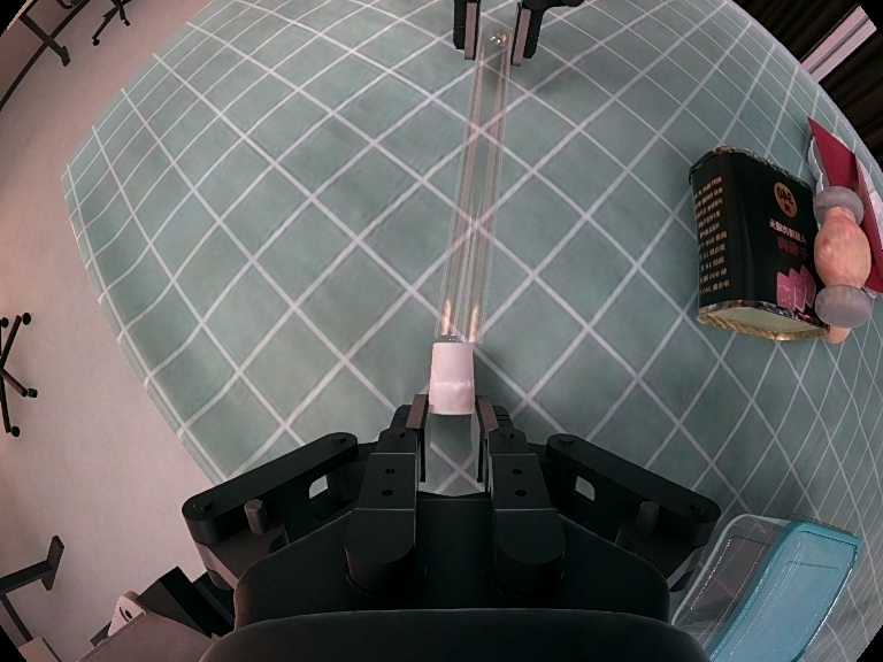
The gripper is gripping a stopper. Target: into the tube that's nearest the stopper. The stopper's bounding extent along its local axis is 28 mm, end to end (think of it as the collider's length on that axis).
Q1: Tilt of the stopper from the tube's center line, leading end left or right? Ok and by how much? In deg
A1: 7 degrees left

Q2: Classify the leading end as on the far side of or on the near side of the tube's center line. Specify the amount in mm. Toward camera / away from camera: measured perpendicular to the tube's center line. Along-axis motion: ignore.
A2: Can't tell exactly from this view: somewhere between 12.0 mm to the near side and 11.0 mm to the far side. A closer look or another angle would help.
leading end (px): (452, 343)
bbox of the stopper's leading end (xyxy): [433, 342, 472, 344]
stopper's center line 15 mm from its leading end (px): (452, 380)
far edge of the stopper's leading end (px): (452, 344)
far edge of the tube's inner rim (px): (457, 341)
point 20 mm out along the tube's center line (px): (451, 388)
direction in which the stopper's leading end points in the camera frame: [0.02, -1.00, 0.09]
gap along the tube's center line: 1.8 mm
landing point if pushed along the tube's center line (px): (453, 339)
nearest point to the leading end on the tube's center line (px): (457, 344)
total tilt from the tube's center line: 7 degrees
